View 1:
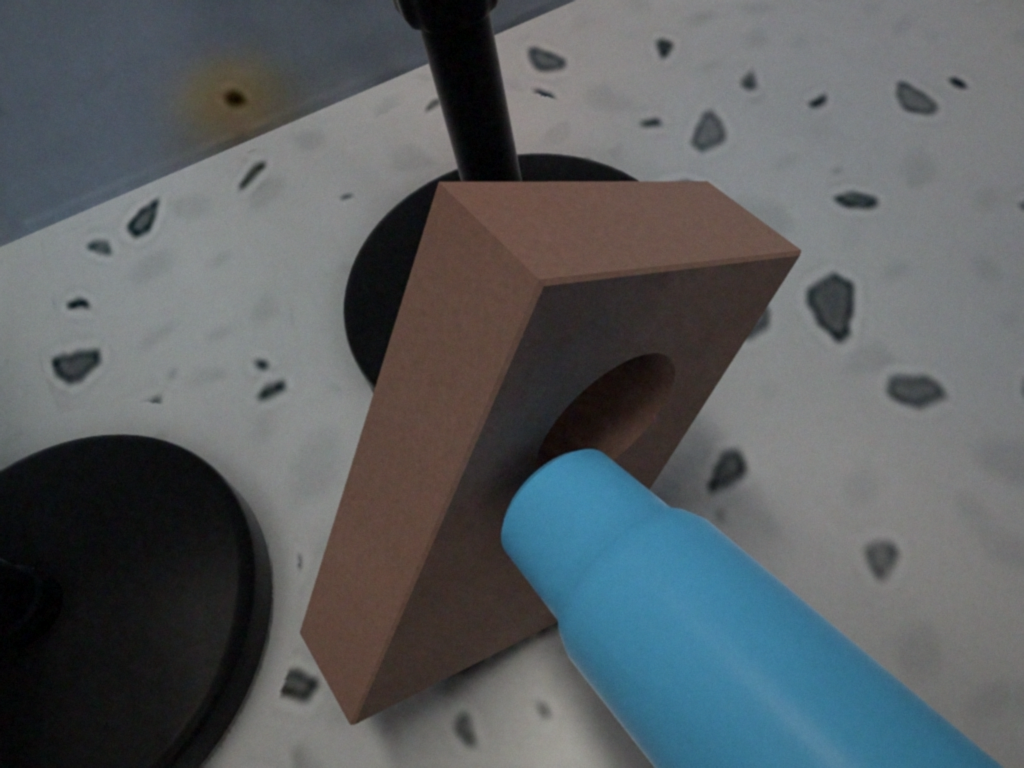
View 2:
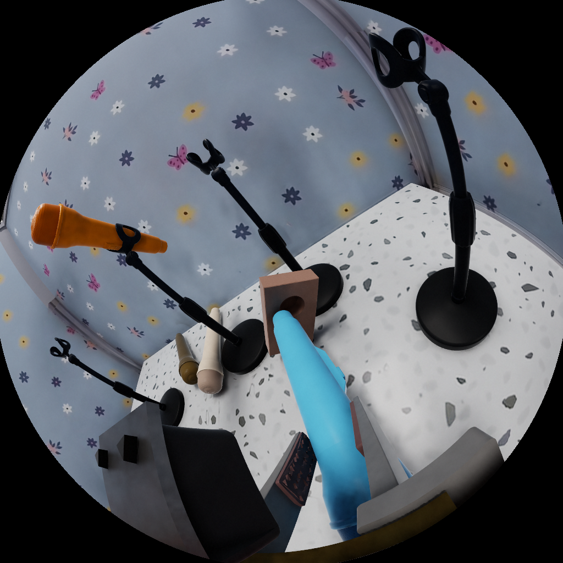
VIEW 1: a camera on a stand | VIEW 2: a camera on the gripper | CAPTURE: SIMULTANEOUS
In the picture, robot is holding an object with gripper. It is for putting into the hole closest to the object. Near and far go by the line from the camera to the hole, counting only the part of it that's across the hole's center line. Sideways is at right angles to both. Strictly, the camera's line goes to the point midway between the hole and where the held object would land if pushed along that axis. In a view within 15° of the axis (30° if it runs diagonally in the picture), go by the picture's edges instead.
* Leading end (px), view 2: (282, 318)
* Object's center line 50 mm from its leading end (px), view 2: (294, 345)
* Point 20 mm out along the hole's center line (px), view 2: (298, 317)
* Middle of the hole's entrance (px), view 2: (292, 307)
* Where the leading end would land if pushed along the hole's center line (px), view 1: (530, 474)
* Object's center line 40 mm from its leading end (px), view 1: (733, 686)
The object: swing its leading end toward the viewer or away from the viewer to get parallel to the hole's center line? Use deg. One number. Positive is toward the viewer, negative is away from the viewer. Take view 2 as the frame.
9
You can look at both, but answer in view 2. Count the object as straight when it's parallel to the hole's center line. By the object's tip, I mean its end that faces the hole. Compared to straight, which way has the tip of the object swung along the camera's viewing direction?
Away from the camera
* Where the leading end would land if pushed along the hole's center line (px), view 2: (280, 315)
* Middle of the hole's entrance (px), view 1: (607, 422)
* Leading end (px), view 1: (552, 499)
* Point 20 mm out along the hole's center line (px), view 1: (685, 505)
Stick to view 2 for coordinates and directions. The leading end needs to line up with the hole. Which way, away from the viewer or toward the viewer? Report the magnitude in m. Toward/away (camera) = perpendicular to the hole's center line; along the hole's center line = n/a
Toward, 0.0025 m
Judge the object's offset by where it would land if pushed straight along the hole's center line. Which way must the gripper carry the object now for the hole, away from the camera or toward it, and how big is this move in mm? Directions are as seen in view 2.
Toward the camera, 2.5 mm.
